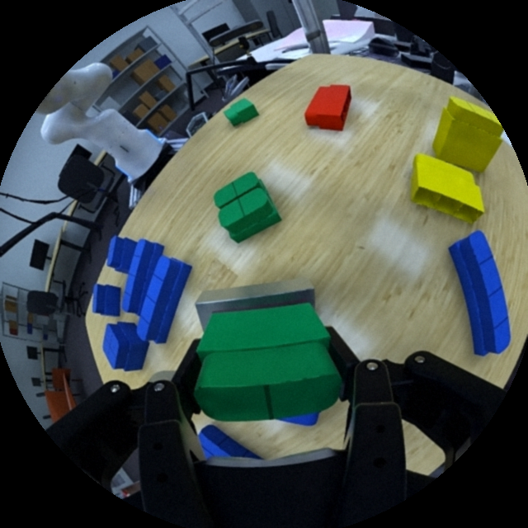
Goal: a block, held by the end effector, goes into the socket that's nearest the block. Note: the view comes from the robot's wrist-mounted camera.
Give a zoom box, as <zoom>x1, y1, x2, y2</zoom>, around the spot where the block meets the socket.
<zoom>150, 240, 350, 440</zoom>
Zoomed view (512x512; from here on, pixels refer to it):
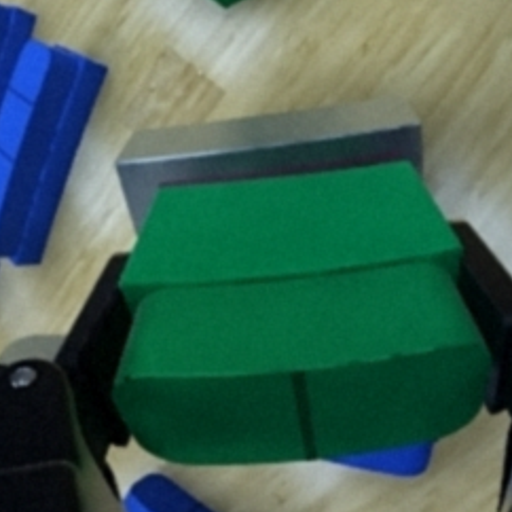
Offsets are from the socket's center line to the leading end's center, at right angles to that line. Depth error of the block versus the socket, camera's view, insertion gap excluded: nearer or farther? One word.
nearer
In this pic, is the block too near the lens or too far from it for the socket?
Too near
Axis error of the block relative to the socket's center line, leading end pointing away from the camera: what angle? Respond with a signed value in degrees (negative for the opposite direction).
1
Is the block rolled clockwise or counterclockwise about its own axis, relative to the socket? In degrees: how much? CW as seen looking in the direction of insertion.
1 deg clockwise
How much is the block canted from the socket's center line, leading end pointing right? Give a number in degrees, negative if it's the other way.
0
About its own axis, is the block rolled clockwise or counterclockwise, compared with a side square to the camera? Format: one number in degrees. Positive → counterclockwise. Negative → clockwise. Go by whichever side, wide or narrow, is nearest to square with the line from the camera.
2
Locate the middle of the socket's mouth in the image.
(287, 221)
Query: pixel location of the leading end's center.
(290, 229)
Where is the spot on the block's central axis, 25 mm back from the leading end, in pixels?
(295, 292)
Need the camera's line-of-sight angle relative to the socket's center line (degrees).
33
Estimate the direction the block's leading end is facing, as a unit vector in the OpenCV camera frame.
[-0.04, -0.23, 0.97]
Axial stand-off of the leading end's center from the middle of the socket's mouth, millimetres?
24.7 mm
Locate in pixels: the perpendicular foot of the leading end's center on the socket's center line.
(291, 270)
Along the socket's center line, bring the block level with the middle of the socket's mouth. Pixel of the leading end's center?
(286, 183)
